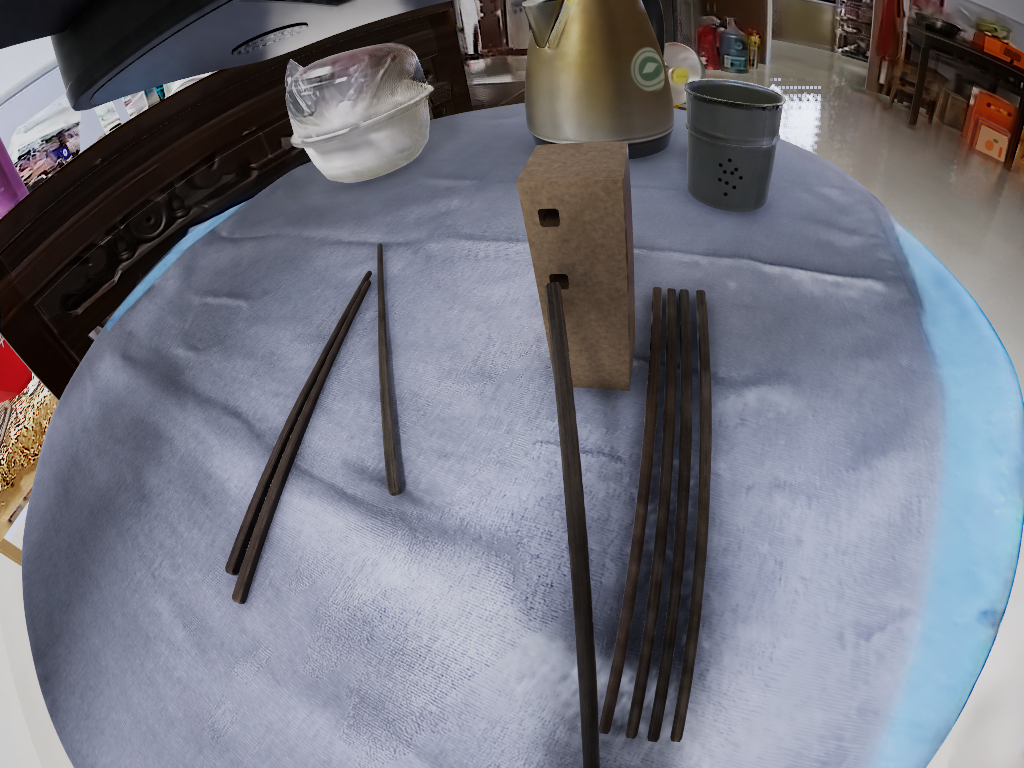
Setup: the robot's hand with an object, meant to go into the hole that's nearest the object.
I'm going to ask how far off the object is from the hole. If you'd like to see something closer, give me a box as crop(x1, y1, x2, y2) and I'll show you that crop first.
crop(490, 210, 640, 360)
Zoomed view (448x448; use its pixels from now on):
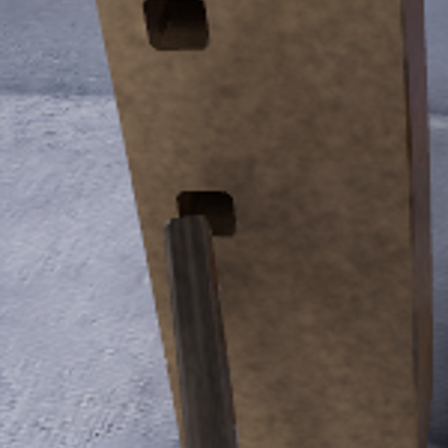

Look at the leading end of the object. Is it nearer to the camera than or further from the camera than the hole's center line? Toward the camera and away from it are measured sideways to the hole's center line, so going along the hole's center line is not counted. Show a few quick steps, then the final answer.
Leading end at (187, 224), hole at (206, 214)
Gap along the axis ≈ 13.1 mm
Pushed straight in, it lands at (203, 168)
Its miss has a component of 43.4 px nearer to the camera
Scale that way ≈ 5.49 px/mm
Offset = 43.4 / 5.49 = 7.9 mm
Answer: Nearer

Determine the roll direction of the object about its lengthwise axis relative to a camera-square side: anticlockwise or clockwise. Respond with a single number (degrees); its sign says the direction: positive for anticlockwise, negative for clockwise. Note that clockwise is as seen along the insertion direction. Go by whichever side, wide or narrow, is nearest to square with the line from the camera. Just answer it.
3

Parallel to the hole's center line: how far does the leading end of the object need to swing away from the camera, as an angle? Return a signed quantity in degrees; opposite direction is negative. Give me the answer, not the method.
10

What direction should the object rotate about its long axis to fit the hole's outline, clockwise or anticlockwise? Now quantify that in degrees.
1 degree anticlockwise

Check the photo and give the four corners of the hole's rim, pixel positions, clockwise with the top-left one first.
(174, 191), (231, 191), (238, 237), (182, 236)

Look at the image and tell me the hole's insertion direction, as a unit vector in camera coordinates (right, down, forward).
[0.24, -0.75, 0.61]

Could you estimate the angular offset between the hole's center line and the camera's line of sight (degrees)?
39

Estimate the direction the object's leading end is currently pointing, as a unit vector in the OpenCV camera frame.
[-0.04, -0.89, 0.45]

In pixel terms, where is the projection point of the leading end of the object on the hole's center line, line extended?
(190, 271)
